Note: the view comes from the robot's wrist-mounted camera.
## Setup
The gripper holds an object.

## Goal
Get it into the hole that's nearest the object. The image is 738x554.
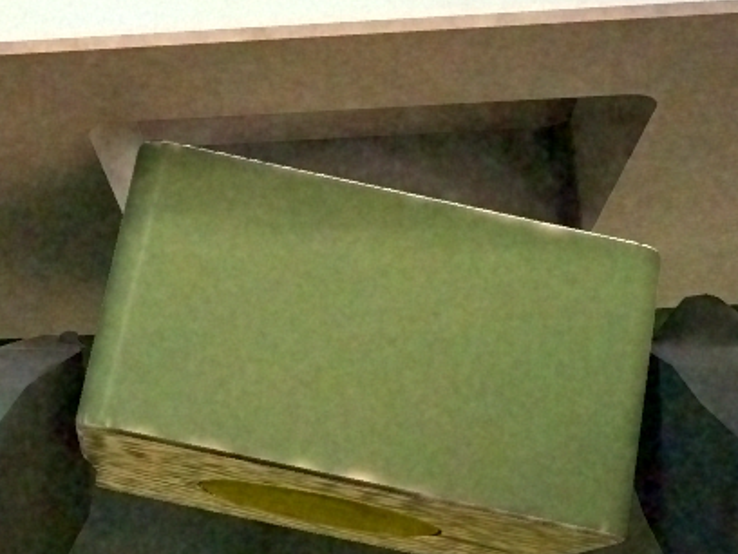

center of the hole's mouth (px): (366, 196)
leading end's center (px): (367, 255)
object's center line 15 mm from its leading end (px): (333, 437)
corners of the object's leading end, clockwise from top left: (140, 131), (674, 246), (538, 348), (135, 262)
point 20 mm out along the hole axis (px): (382, 440)
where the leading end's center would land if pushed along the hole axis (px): (363, 196)
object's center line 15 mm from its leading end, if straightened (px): (379, 441)
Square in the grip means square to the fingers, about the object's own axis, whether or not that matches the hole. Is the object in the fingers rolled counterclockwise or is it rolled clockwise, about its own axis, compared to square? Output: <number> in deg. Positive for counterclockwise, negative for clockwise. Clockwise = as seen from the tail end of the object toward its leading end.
-7
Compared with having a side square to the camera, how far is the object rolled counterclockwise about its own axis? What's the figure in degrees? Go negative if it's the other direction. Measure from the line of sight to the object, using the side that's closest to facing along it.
-6
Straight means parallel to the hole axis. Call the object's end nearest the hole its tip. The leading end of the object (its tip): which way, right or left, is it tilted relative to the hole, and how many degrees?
Right, 14°
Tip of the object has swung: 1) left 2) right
2
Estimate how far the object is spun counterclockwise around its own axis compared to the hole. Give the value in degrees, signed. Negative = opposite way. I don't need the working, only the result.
-8
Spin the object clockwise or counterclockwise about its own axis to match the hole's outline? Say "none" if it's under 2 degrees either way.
counterclockwise
